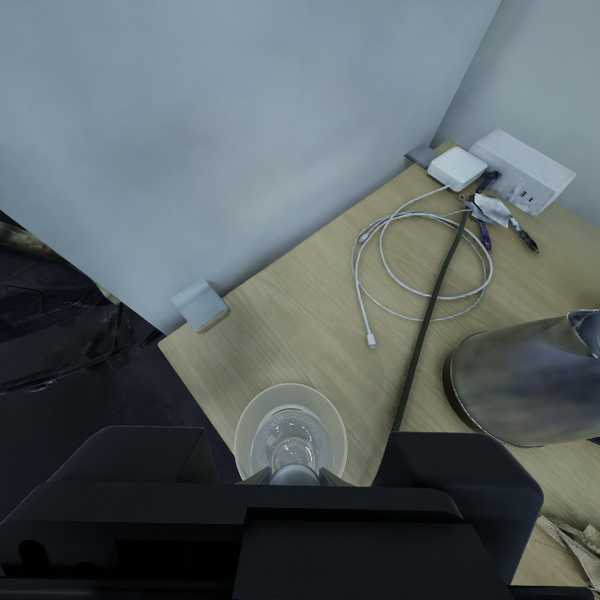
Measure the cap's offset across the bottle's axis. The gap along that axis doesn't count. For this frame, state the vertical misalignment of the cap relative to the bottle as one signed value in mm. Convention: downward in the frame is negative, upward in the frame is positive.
-11.5 mm

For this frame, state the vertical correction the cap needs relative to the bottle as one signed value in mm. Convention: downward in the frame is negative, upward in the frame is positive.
+11.5 mm
